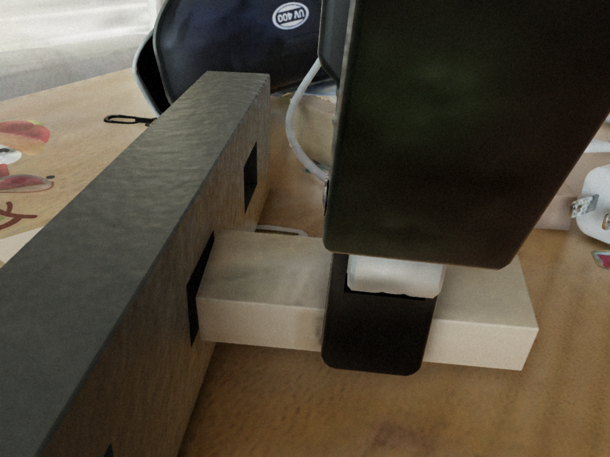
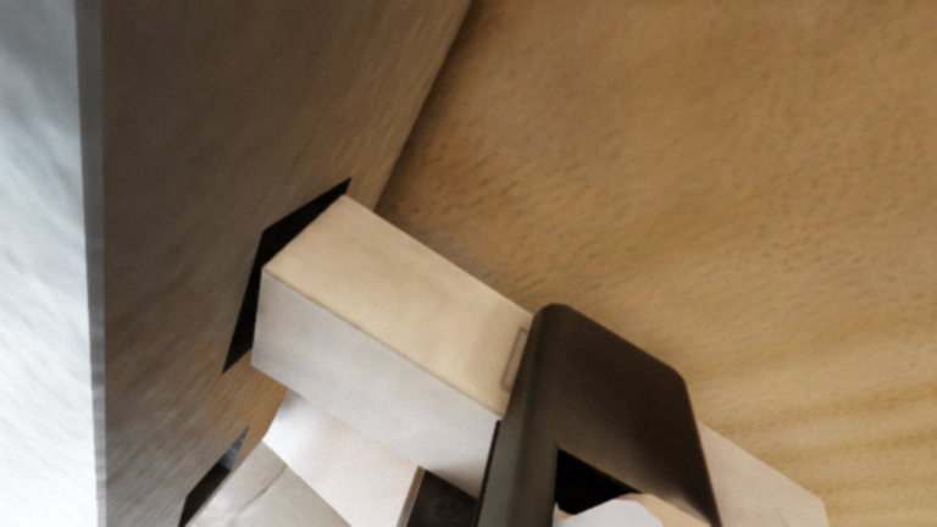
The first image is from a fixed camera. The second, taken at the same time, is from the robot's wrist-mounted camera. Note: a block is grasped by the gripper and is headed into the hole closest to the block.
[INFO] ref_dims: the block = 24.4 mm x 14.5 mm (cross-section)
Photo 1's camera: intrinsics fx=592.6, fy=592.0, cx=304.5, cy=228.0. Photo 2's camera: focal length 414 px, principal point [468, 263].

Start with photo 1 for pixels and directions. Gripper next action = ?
Turn the block 12 deg clockwise, as seen from its back end. Then slide it straight in.

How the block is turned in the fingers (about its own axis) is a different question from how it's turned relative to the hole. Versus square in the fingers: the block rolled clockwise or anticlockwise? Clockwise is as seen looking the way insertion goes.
anticlockwise

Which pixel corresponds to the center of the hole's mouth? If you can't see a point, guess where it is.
[203, 285]

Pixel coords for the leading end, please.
[209, 282]

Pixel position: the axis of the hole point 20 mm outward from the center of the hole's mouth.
[284, 291]

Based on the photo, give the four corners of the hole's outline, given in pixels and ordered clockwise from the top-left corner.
[213, 229], [216, 285], [191, 348], [186, 286]

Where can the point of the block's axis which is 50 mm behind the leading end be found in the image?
[416, 301]

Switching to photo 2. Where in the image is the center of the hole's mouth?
[286, 276]

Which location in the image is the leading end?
[293, 284]

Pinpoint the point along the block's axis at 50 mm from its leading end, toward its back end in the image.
[607, 478]

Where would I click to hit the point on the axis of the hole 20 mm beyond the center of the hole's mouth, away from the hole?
[413, 359]

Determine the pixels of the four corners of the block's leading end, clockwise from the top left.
[260, 267], [343, 191], [312, 294], [249, 365]

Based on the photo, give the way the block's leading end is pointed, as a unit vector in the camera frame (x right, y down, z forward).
[-0.84, -0.54, -0.07]

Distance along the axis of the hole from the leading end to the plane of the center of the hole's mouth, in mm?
1.5 mm

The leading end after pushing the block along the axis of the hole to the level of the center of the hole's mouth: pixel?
[283, 277]

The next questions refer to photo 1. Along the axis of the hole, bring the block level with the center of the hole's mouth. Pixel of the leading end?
[203, 282]

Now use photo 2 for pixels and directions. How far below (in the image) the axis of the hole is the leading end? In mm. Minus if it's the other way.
0.3

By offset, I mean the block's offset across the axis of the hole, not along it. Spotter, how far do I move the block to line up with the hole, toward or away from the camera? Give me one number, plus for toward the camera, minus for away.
-0.7 mm
